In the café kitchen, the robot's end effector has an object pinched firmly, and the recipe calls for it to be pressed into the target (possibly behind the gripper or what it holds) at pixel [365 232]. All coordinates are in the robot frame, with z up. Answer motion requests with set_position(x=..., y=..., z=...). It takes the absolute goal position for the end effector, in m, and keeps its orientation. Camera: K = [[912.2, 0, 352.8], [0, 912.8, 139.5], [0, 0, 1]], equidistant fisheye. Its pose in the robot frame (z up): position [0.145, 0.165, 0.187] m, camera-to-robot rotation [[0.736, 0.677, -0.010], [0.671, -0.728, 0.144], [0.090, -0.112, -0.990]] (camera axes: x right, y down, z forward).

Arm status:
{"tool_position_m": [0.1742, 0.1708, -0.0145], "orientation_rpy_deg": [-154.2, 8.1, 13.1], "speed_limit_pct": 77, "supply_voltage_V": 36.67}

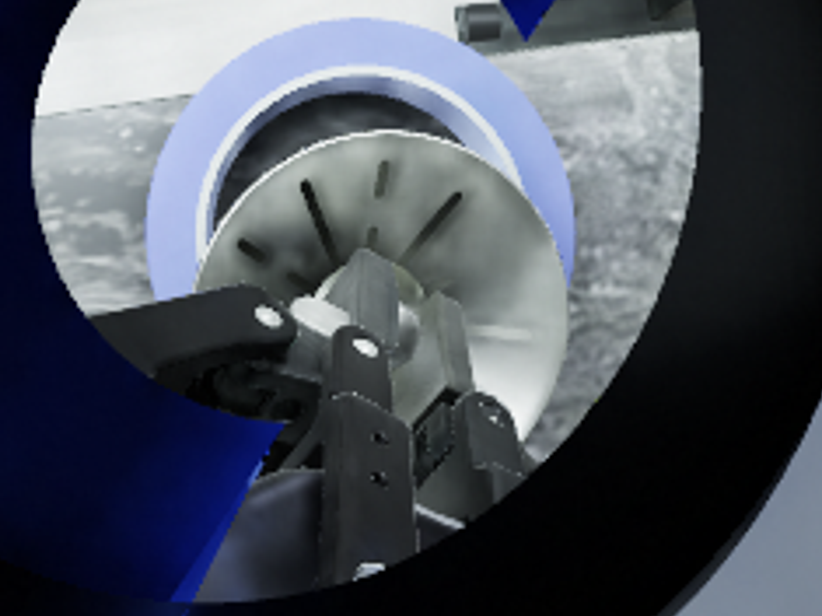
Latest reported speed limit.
77%
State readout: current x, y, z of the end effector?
[0.1742, 0.1708, -0.0145]
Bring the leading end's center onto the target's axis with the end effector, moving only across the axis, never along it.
set_position(x=0.1610, y=0.1856, z=-0.0145)
